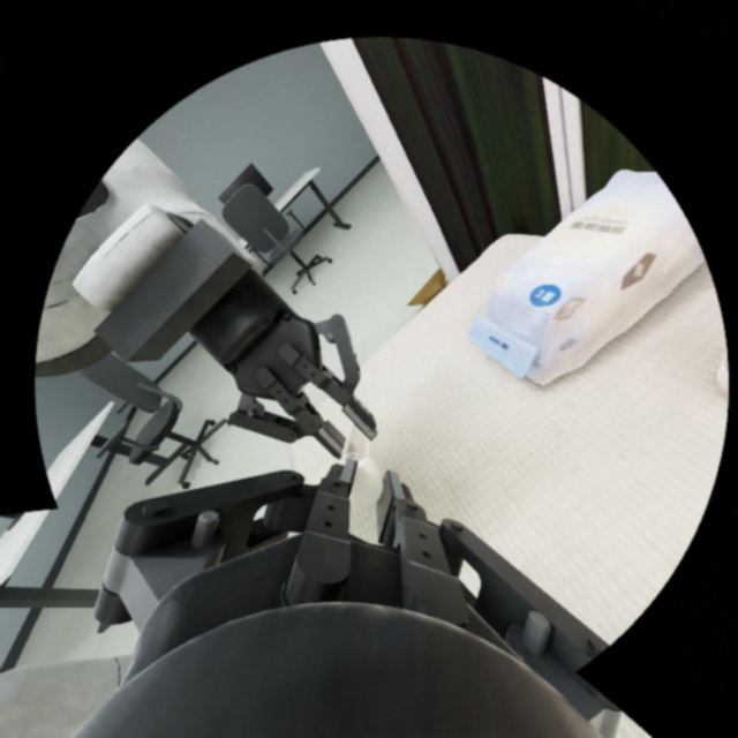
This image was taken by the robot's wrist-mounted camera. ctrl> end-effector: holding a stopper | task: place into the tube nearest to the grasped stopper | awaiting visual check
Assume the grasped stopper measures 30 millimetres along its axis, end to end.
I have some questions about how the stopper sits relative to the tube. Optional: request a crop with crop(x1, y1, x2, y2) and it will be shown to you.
crop(290, 420, 410, 540)
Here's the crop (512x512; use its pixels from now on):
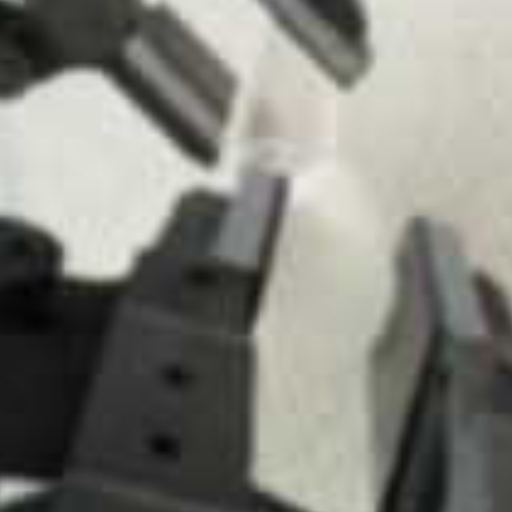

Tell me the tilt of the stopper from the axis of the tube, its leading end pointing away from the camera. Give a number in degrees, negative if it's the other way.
7

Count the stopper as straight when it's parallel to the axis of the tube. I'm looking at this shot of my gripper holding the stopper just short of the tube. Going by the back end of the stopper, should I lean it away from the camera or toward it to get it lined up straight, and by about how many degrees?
Away from the camera, 7°

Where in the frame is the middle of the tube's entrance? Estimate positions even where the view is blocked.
[271, 204]

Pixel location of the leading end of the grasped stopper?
[328, 214]

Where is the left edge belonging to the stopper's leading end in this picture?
[277, 209]

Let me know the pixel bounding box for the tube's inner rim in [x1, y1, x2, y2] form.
[216, 150, 325, 257]

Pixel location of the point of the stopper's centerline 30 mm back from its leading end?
[325, 289]

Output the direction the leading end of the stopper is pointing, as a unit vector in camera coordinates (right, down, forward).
[0.01, 0.05, 1.00]

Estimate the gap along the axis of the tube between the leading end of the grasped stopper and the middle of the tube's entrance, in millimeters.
2.3 mm

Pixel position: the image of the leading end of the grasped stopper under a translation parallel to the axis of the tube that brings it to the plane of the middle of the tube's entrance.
[328, 208]
